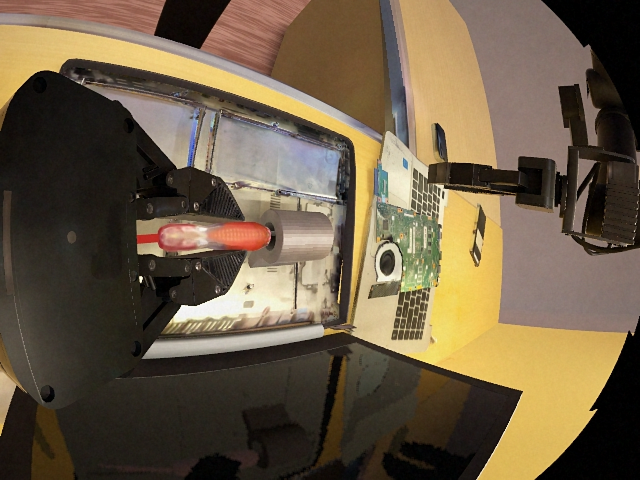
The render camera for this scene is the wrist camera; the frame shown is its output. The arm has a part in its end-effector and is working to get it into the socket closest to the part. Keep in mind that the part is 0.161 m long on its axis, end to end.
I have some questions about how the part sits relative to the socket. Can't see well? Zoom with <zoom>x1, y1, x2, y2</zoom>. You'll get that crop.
<zoom>170, 160, 310, 300</zoom>
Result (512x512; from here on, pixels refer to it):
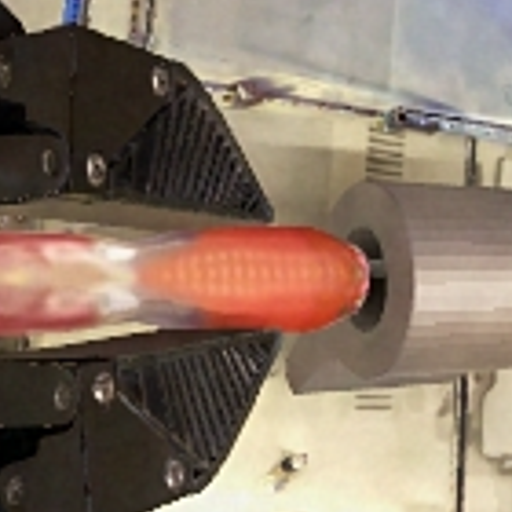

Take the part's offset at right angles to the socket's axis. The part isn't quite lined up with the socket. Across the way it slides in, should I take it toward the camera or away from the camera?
away

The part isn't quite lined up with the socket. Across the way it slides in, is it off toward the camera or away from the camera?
toward

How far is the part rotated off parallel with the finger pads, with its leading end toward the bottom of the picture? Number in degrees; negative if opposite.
1

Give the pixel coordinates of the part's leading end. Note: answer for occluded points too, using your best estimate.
(357, 276)

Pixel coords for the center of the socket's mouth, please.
(361, 279)

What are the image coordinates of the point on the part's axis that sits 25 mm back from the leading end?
(256, 279)

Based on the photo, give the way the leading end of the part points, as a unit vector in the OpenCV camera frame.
[0.77, -0.03, 0.64]

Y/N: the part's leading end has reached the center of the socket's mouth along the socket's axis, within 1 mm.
No

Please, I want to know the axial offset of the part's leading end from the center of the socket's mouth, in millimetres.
5.5

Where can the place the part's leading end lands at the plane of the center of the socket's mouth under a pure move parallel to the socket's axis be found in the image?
(378, 276)
